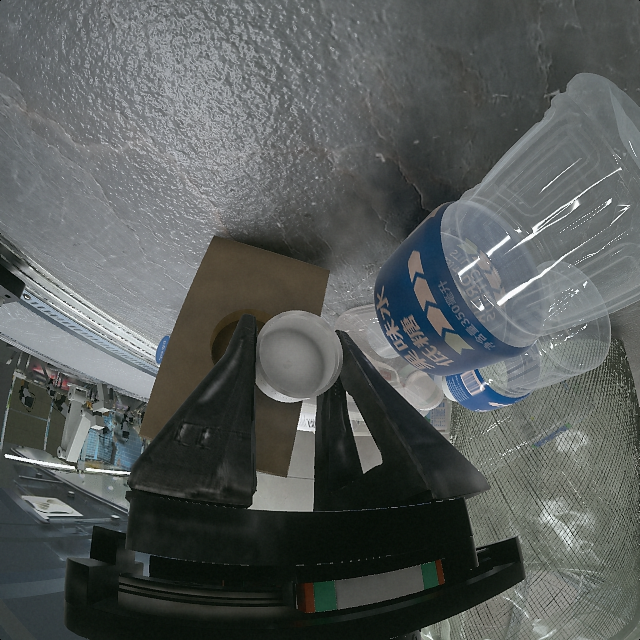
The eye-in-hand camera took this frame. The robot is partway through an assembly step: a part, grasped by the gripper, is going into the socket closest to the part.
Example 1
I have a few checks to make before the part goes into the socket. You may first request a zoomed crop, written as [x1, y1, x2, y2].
[150, 240, 420, 510]
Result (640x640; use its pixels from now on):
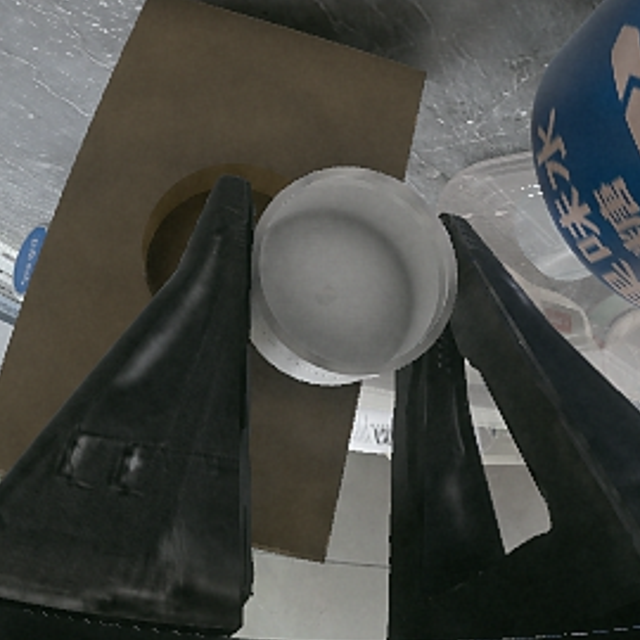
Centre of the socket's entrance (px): (238, 252)
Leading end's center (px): (326, 296)
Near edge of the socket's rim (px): (199, 339)
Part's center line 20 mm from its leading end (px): (356, 268)
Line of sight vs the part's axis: 17°
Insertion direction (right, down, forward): [-0.27, 0.38, 0.88]
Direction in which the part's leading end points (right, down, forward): [-0.31, 0.33, 0.89]
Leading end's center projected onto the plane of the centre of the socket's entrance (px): (312, 315)
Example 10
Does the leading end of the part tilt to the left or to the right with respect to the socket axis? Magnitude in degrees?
Left, 3°
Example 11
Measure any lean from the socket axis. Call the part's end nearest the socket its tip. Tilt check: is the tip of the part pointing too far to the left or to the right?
left
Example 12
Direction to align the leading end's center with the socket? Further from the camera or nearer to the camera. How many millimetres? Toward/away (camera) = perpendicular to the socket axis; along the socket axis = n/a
Further, 6 mm
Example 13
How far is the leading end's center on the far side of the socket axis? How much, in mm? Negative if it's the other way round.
-6
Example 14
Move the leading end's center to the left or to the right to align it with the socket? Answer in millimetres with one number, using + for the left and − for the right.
17
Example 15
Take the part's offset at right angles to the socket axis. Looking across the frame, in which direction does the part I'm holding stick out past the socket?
To the right.
